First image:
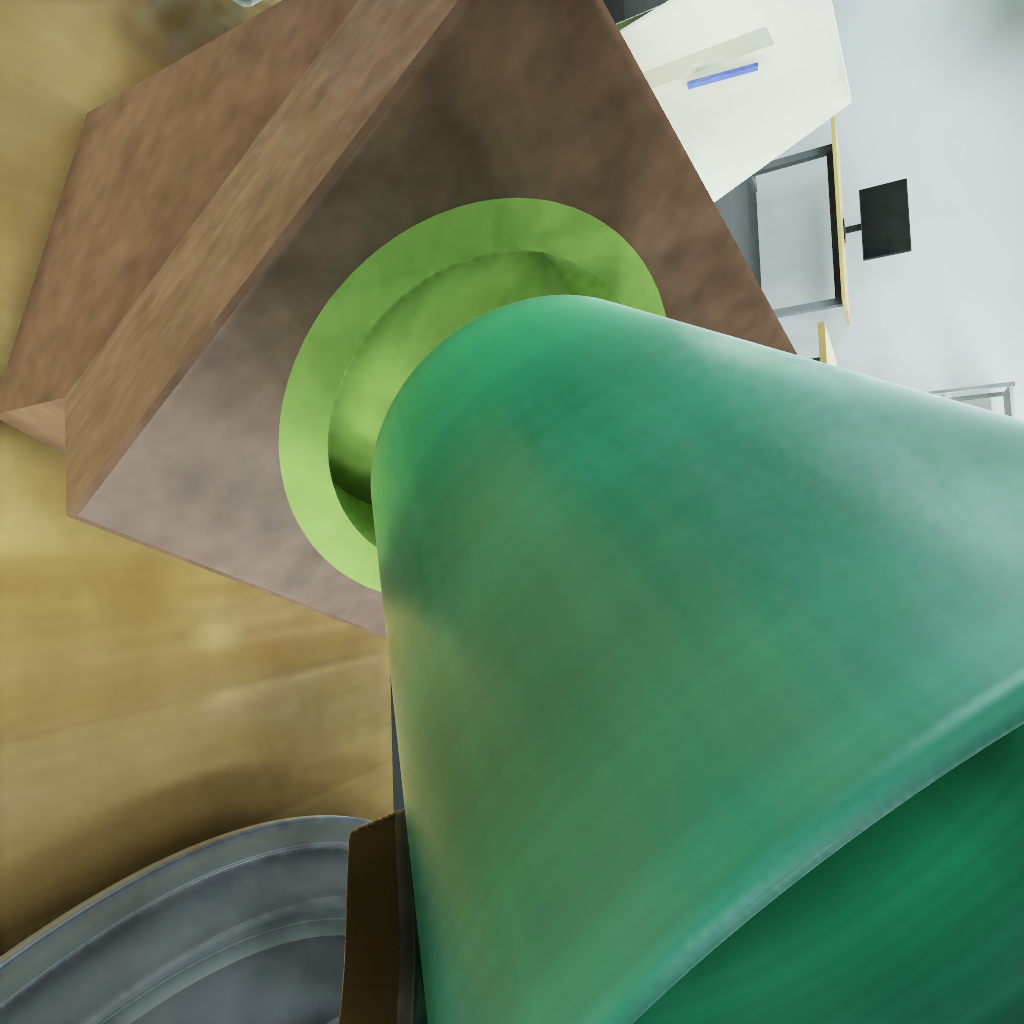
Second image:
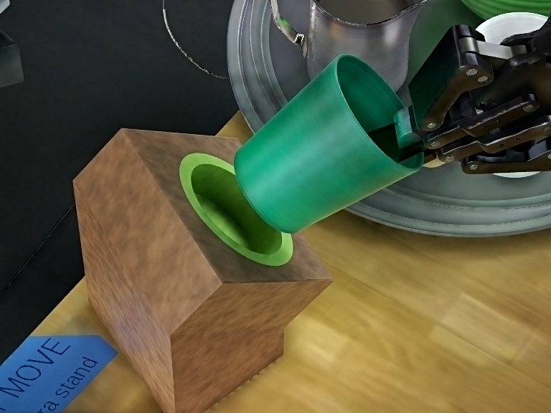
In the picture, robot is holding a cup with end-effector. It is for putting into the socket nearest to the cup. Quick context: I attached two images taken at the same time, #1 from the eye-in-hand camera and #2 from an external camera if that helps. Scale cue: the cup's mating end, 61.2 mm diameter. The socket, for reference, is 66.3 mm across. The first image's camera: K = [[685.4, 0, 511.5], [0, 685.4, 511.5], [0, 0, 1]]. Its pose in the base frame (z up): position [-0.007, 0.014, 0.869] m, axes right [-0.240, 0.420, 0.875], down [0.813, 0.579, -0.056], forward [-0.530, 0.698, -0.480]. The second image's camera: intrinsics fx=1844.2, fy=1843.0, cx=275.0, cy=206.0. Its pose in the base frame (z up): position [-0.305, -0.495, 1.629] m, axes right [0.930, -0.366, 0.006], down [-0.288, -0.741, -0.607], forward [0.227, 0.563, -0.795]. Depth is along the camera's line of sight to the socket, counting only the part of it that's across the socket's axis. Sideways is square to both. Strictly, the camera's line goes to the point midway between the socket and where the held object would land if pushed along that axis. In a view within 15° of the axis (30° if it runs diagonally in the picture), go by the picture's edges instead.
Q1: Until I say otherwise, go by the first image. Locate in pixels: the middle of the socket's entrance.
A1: (498, 428)
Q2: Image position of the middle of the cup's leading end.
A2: (538, 463)
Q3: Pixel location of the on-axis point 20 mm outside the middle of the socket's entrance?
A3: (551, 478)
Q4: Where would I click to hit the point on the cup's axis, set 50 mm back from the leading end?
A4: (709, 671)
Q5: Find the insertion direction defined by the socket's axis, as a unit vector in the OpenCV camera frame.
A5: [-0.47, -0.52, 0.71]
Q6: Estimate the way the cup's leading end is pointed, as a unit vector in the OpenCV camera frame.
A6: [-0.34, -0.50, 0.80]
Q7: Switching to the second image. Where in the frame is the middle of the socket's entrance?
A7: (237, 208)
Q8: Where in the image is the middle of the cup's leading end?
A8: (265, 192)
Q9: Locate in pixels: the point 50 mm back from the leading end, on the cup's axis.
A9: (334, 144)
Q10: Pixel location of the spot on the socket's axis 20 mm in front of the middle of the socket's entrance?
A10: (259, 185)
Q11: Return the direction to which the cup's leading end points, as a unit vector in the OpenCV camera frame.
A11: [-0.75, 0.52, 0.41]
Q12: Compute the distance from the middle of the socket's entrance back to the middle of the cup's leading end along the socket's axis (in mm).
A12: 21 mm
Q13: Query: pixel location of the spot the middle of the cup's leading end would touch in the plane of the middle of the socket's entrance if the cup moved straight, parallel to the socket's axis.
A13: (241, 216)
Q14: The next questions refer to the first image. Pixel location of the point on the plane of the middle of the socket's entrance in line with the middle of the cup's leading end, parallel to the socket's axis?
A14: (482, 411)
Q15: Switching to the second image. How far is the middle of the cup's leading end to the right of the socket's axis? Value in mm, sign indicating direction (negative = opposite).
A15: +5
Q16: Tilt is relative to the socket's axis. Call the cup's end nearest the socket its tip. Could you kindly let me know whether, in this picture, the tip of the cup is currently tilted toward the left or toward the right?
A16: The tip is tilted toward the left.
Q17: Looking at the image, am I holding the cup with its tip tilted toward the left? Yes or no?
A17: Yes
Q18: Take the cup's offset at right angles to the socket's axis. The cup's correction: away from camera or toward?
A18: Away from the camera.
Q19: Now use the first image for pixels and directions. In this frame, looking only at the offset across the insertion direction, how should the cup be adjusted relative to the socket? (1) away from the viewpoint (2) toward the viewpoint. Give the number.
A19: 1
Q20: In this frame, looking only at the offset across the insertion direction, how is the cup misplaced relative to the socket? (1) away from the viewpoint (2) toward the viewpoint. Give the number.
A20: 2
